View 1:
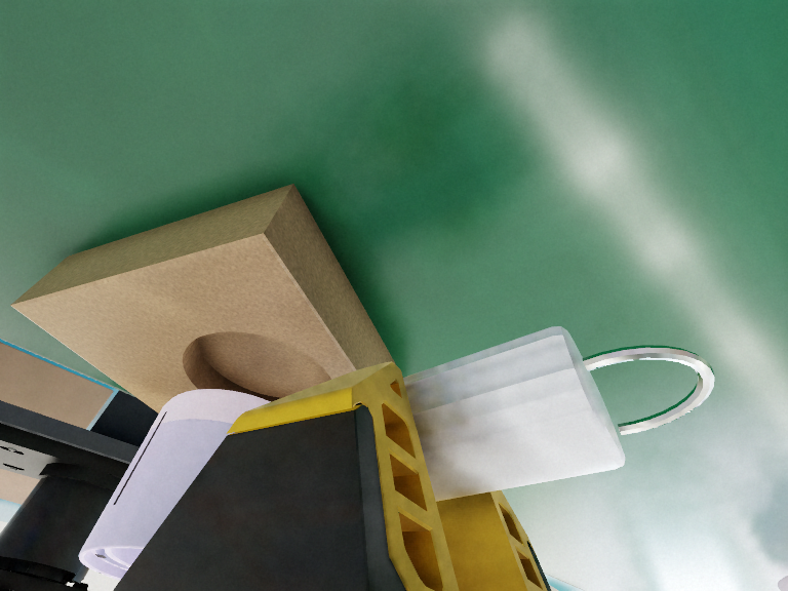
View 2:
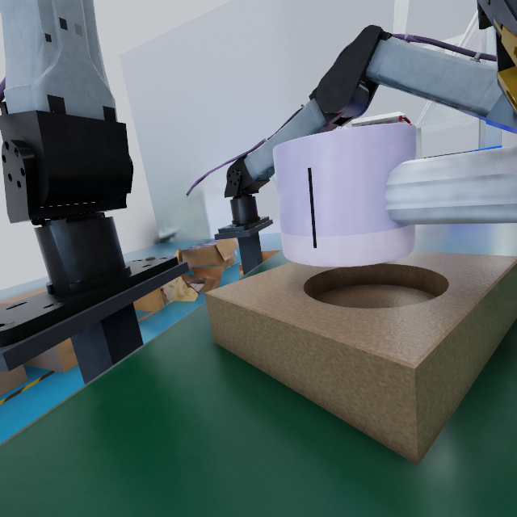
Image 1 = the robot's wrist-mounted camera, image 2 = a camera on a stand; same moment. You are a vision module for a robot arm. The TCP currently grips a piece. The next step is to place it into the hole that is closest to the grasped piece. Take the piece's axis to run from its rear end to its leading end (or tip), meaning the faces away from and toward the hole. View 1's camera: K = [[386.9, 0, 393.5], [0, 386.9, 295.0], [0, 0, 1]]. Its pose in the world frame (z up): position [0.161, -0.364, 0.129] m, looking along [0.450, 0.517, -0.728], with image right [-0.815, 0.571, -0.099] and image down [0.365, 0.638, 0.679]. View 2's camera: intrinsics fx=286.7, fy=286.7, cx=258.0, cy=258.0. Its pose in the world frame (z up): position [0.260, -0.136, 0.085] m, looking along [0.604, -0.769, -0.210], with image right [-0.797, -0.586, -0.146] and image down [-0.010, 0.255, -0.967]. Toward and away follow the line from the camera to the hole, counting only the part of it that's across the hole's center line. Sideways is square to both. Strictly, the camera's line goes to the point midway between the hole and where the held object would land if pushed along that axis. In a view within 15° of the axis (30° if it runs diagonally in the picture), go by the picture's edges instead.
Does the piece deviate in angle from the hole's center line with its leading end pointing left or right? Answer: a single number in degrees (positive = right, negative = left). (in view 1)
-1
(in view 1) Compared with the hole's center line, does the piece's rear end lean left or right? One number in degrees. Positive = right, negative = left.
1
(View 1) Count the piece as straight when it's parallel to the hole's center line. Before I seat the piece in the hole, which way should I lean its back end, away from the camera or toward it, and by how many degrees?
Away from the camera, by 2 degrees.
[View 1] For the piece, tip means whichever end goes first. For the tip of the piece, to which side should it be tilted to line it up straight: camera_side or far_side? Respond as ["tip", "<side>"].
["tip", "camera_side"]
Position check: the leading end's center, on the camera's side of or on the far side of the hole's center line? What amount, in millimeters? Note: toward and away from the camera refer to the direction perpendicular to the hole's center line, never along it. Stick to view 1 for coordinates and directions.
far side, 11.2 mm
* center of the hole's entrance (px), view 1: (260, 382)
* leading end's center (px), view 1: (239, 428)
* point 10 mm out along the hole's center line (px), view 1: (252, 402)
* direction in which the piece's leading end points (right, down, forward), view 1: [0.06, -0.67, 0.74]
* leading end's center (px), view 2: (344, 250)
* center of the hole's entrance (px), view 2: (369, 281)
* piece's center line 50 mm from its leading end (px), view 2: (339, 148)
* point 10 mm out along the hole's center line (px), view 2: (368, 263)
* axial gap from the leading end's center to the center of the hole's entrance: 17.9 mm
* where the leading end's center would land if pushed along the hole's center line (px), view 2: (347, 283)
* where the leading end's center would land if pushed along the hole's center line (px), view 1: (254, 393)
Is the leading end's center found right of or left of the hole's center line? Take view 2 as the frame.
left
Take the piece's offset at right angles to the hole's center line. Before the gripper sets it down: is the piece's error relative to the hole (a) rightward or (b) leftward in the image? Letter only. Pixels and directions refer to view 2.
b
